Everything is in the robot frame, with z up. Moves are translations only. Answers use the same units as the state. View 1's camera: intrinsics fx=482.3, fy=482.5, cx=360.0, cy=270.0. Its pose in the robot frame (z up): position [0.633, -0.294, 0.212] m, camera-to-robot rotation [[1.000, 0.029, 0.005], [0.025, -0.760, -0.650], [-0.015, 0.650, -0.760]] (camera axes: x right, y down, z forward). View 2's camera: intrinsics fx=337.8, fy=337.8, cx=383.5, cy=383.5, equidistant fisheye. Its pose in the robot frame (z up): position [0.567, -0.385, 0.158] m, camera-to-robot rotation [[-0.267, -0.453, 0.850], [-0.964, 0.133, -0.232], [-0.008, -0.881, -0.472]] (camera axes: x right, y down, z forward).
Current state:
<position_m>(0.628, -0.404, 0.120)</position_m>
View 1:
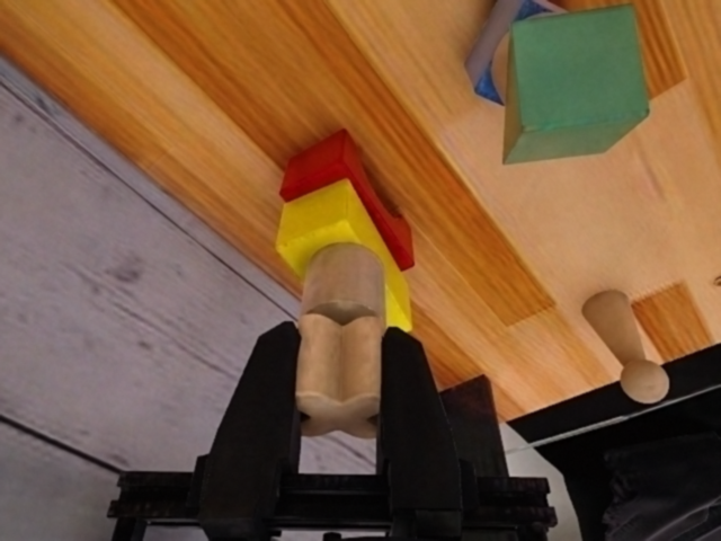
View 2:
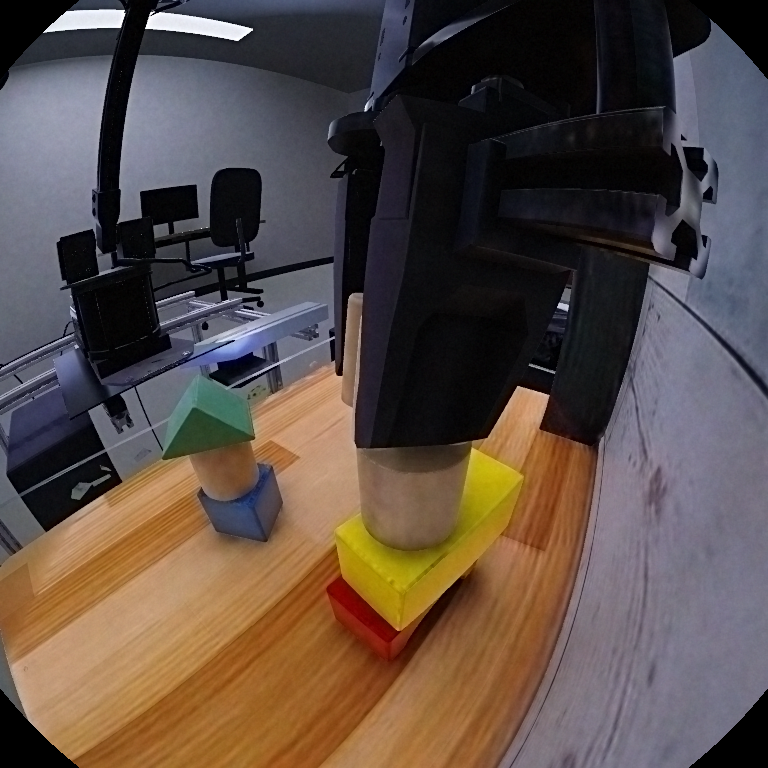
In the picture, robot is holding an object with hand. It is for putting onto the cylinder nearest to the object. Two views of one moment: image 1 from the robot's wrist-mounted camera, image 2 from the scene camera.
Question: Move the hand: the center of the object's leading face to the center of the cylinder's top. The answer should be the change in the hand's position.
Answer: (0.000, -0.003, -0.006)
